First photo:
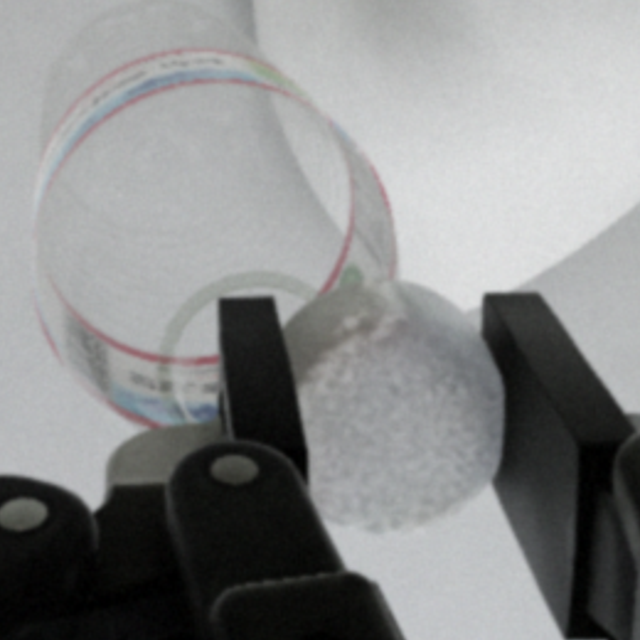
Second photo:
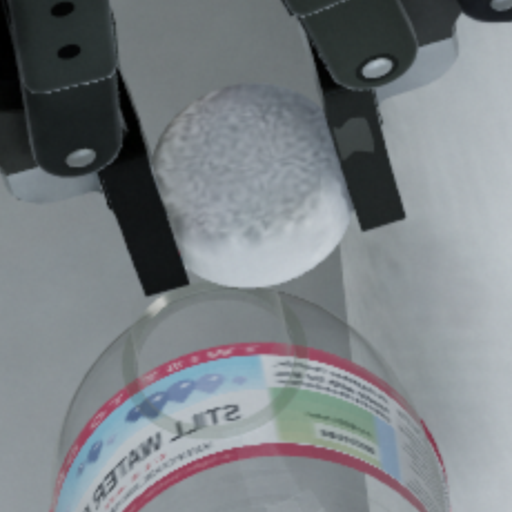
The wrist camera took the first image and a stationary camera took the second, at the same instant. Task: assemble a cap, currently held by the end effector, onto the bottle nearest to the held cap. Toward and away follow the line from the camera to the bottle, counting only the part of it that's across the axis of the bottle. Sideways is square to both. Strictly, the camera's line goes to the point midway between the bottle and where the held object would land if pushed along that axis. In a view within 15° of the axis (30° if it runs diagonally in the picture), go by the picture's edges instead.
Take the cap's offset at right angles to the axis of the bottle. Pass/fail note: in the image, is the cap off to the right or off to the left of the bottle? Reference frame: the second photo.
Off to the right
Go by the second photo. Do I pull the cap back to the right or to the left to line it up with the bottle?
left
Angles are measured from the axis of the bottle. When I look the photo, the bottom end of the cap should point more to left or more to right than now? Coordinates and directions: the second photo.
left
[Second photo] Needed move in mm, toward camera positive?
8 mm
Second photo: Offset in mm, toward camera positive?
-8 mm
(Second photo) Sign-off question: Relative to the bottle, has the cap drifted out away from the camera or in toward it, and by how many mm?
Out away from the camera, 8 mm
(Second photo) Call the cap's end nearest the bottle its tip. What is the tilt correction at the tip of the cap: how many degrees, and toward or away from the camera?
3° toward the camera
